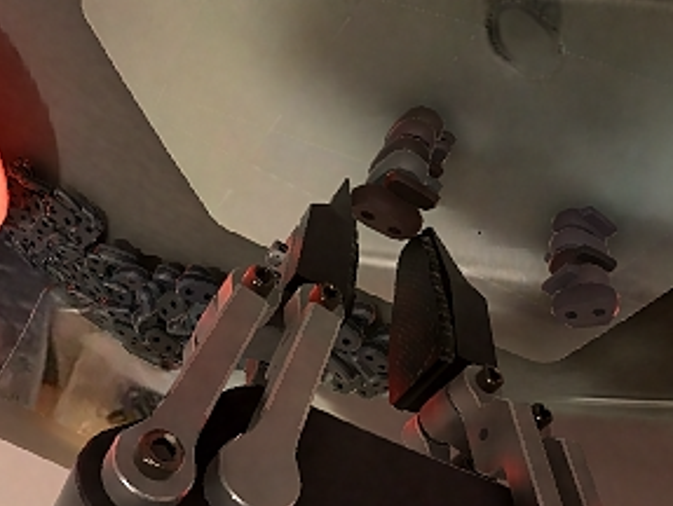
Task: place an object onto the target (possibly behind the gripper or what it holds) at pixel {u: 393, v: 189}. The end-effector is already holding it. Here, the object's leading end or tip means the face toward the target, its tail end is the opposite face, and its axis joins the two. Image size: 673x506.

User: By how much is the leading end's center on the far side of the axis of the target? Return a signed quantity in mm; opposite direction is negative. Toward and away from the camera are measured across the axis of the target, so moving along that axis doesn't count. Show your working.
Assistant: Leading end at [389, 201], target at [393, 189]
Gap along the axis ≈ 2.5 mm
Pushed straight on, it lands at [390, 195]
Its miss has a component of 5.8 px away from the camera
Scale that way ≈ 2.38 px/mm
Offset = 5.8 / 2.38 = 2.4 mm
Final answer: 2.4
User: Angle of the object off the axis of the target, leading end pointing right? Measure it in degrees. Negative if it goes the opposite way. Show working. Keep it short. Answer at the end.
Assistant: Leading end at [389, 201]
10 mm back along its center line: [377, 231]
If it were straight, that would be at [381, 228]
The difference has a component of 2.9 px left
At about 3.69 px/mm, that's 2.9 / 3.69 = 0.8 mm
Its tail end leans asin(0.8 / 10) = 5° that way, so its leading end points right
Final answer: 5
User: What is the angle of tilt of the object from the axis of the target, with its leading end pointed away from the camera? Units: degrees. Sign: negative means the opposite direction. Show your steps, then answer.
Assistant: If it were straight, the object would be seen about 49° from end-on
It's seen about 61° from end-on
Its tail end leans 61 - 49 = 12° away from the camera, so its leading end points towards the camera
Final answer: -12
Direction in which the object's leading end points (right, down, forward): [0.31, -0.81, 0.49]
